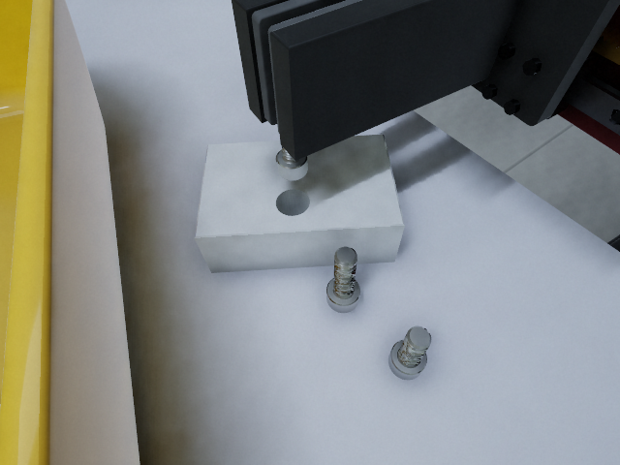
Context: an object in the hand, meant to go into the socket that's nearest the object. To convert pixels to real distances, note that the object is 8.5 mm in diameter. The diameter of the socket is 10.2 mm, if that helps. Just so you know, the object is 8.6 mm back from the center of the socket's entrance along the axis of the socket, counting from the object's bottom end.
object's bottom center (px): (293,170)
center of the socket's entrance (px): (292,202)
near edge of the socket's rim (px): (294,215)
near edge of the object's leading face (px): (294,181)
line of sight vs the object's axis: 43°
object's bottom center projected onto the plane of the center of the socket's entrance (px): (295,190)

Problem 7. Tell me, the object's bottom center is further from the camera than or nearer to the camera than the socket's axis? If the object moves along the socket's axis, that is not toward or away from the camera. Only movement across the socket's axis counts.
further
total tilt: 1°
